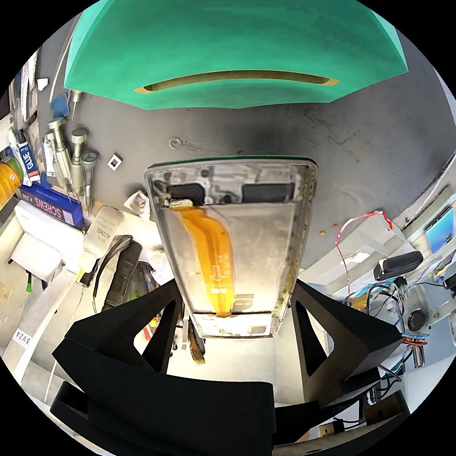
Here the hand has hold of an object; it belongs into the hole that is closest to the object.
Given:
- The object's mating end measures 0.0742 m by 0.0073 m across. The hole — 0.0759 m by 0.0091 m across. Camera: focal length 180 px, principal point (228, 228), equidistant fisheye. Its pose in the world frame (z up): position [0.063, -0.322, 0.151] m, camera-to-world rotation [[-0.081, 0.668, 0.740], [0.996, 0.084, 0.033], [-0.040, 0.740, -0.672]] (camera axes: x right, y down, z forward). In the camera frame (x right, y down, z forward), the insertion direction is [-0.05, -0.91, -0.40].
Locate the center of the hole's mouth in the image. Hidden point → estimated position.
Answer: (235, 74)
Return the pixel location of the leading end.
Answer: (228, 155)
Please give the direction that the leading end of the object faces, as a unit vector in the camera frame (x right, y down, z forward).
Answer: [-0.06, -0.83, -0.55]
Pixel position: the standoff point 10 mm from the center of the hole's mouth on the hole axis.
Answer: (237, 96)
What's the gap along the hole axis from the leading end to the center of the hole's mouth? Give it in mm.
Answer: 34.3 mm
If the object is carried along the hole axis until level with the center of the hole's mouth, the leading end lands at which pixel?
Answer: (224, 75)
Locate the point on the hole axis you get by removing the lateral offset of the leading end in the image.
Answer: (240, 155)
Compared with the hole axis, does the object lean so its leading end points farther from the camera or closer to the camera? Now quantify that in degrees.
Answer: 9.5° closer
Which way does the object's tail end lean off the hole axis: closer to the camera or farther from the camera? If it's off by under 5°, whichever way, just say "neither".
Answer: Farther
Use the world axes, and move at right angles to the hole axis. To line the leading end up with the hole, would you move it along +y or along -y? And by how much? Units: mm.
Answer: 4.6 mm +y
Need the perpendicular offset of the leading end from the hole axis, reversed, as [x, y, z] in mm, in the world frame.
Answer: [-0.6, 4.6, -0.2]
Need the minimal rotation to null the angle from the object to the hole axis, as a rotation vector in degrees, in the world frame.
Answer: [1, -9, 0]
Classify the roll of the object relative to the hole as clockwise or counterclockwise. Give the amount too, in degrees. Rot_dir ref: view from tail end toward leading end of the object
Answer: 0.6° clockwise
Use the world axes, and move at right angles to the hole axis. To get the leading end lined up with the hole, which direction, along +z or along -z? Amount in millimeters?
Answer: 0.2 mm -z
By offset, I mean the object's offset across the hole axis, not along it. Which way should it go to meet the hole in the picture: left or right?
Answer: Right
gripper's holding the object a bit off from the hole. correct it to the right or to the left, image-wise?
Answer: to the right
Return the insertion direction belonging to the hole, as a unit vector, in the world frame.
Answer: [-0.90, -0.14, -0.40]
